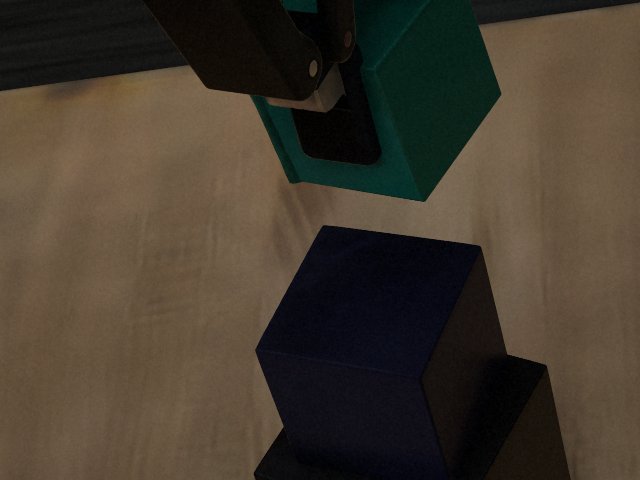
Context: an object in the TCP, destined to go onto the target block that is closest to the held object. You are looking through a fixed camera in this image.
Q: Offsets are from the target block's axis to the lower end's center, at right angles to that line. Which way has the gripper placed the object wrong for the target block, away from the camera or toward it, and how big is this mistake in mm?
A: Away from the camera, 26.8 mm.
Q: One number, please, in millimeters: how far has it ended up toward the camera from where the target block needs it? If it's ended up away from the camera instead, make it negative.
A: -26.8 mm
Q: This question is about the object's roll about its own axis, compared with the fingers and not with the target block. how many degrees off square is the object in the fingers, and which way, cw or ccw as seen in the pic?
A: 7° cw
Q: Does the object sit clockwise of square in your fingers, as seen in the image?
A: Yes
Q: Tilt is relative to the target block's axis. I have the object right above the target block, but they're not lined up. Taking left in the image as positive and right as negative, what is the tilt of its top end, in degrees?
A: 5°
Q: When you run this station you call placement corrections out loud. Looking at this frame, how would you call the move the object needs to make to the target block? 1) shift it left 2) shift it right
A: 1
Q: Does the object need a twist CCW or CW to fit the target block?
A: It needs a 9° twist CCW.
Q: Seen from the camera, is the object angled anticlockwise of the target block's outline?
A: No
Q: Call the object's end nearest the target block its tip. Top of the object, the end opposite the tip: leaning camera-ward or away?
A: Away
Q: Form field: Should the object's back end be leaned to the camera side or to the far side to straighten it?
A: The back end should be leaned 4° to the camera side.
